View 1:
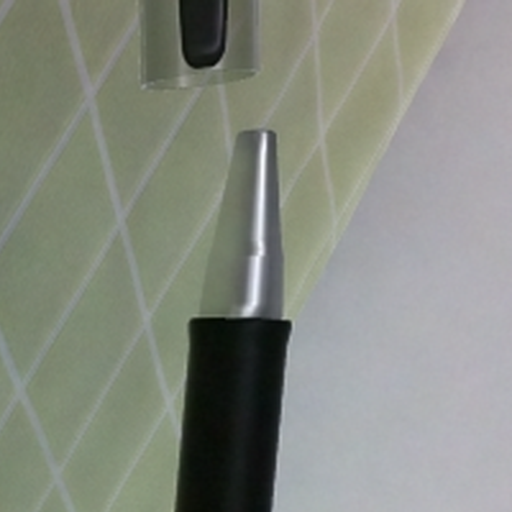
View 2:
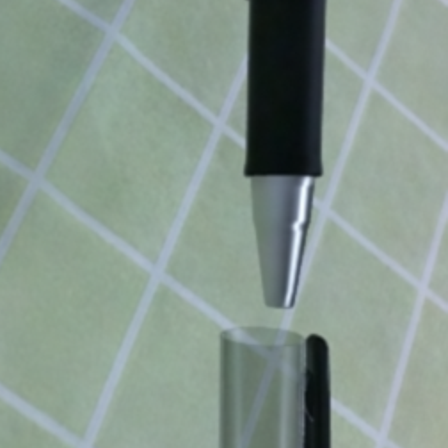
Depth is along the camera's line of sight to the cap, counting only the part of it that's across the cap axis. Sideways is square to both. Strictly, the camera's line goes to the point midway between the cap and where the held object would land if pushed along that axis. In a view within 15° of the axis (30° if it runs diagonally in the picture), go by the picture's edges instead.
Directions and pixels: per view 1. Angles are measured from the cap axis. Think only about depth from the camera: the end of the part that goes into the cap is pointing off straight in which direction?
Away from the camera

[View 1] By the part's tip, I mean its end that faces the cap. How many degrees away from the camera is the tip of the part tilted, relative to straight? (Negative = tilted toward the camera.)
3°

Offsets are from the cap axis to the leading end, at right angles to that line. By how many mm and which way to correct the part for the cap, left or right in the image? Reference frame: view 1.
4.5 mm left

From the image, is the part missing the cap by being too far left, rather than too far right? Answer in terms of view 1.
No

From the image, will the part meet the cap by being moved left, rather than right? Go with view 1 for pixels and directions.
Yes

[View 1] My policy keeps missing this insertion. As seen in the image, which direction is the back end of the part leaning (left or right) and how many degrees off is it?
Left, 5 degrees

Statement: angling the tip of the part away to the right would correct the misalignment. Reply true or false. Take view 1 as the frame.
false
